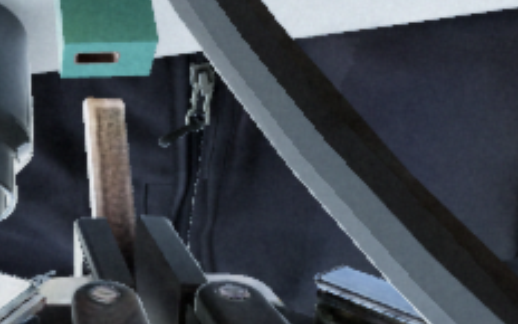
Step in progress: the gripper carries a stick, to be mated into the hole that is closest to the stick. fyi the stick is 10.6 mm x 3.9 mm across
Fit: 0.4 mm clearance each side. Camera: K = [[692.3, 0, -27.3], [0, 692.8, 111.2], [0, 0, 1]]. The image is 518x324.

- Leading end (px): (102, 100)
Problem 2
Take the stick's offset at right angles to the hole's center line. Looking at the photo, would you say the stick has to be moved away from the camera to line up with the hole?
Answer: Yes
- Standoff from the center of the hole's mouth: 15.9 mm
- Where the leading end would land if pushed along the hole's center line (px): (97, 54)
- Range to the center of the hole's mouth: 20.2 cm
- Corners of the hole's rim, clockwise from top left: (77, 53), (118, 52), (116, 62), (75, 63)
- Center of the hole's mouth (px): (96, 58)
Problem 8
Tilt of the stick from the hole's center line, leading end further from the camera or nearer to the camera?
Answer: Nearer
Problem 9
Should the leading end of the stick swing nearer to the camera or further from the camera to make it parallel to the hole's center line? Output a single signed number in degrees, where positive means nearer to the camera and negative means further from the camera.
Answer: -9
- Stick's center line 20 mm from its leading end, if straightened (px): (110, 164)
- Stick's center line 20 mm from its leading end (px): (109, 170)
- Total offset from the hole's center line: 1.9 mm
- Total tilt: 9°
